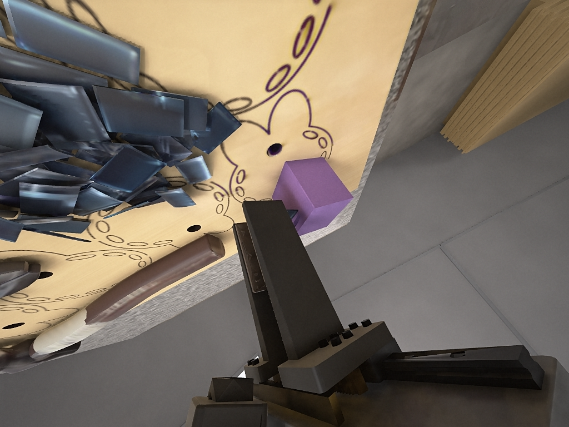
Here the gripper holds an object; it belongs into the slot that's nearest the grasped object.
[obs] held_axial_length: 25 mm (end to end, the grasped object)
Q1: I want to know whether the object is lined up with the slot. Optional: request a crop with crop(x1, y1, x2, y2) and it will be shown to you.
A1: crop(230, 150, 330, 250)
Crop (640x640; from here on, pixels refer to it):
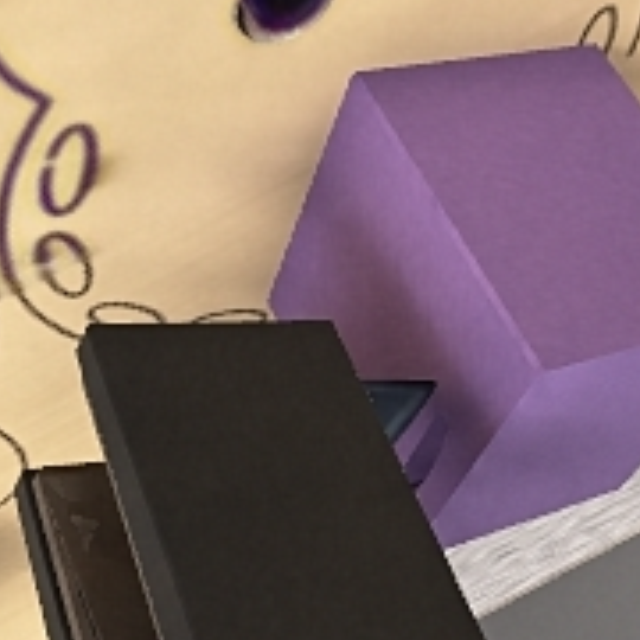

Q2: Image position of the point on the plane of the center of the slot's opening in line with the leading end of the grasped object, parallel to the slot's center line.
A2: (414, 421)

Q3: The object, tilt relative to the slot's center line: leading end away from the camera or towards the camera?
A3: Away

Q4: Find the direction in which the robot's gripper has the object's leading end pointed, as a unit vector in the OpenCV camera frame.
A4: [0.87, 0.00, 0.49]

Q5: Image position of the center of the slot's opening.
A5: (419, 464)

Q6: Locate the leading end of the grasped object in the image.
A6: (405, 424)

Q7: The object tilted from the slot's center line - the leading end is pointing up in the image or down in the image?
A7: Down

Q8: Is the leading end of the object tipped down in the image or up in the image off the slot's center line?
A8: Down

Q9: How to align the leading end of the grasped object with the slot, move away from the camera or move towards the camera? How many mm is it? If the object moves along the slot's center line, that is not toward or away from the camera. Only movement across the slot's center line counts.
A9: Away, 1.6 mm

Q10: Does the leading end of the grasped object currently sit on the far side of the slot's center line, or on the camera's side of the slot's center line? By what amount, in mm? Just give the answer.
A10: Camera's side, 1.6 mm

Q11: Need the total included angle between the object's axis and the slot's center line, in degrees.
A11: 13.0°
